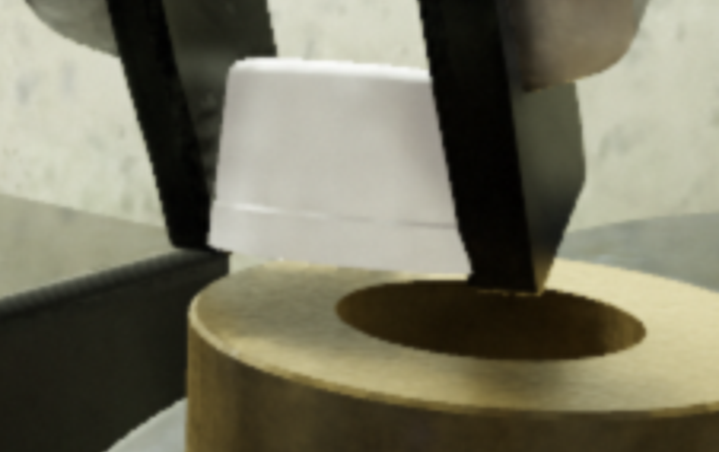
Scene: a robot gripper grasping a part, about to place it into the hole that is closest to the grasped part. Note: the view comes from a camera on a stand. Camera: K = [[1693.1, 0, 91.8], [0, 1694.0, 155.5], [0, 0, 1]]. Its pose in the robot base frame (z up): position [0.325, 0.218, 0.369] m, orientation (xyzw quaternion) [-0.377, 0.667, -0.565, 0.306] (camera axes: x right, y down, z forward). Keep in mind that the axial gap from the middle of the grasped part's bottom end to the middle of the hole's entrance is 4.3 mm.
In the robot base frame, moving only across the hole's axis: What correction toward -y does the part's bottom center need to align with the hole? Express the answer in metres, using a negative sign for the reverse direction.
0.0082
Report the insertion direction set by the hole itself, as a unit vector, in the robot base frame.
[0.00, 0.00, -1.00]
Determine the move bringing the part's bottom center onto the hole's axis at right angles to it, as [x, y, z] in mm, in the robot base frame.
[-12.9, -8.2, 0.0]
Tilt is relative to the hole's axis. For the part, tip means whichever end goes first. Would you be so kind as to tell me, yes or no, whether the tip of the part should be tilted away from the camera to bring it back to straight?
Yes
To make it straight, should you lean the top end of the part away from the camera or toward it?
toward
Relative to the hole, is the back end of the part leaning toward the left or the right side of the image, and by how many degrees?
Toward the right side, 2 degrees
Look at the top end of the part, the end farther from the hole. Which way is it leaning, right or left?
Right
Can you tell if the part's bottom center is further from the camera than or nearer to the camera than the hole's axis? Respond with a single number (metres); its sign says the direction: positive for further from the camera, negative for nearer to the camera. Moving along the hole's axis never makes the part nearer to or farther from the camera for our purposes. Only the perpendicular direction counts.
0.0037
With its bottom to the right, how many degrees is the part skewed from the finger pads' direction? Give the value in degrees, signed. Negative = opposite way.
0
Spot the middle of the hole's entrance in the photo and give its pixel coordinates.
(487, 316)
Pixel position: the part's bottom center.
(345, 258)
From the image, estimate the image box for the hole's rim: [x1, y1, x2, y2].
[336, 279, 646, 361]
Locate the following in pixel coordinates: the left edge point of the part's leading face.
(209, 244)
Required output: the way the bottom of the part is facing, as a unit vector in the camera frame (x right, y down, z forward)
[-0.09, 1.00, 0.01]
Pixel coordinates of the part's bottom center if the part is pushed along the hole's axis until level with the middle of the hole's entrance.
(344, 298)
